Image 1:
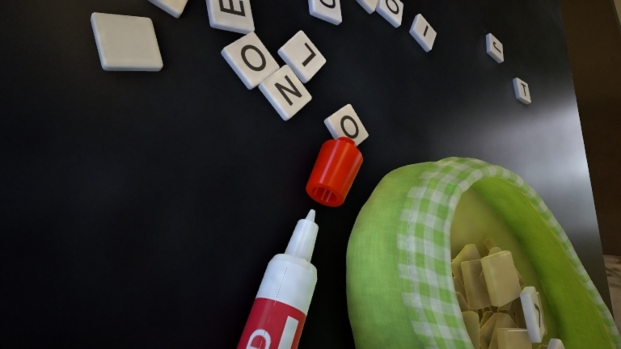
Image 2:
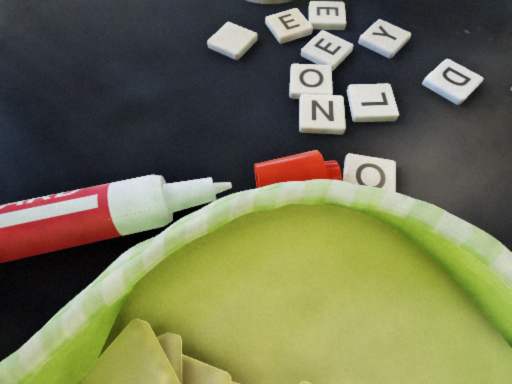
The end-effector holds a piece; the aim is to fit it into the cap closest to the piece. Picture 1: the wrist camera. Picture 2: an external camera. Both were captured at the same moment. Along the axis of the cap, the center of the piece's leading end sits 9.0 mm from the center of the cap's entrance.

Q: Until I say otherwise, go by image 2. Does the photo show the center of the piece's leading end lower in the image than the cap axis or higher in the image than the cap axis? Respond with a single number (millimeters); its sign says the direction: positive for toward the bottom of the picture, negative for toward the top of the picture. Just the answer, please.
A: -2
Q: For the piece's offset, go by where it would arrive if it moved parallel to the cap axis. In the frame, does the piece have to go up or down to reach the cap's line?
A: It has to go down in the frame.
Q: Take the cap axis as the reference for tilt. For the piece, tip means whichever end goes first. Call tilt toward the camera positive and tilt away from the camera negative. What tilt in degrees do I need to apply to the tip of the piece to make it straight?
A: +4.1°
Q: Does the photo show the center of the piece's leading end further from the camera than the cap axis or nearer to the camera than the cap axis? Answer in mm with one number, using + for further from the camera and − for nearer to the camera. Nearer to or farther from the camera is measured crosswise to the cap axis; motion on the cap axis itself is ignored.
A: +1
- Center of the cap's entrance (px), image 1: [324, 195]
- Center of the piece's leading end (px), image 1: [313, 210]
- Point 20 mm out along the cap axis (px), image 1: [305, 238]
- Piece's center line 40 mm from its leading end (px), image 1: [278, 313]
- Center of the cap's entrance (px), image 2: [258, 186]
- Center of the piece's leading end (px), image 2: [231, 184]
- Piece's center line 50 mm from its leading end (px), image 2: [81, 216]
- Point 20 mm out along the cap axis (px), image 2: [200, 196]
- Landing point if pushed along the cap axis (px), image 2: [257, 180]
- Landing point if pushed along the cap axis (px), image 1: [321, 191]
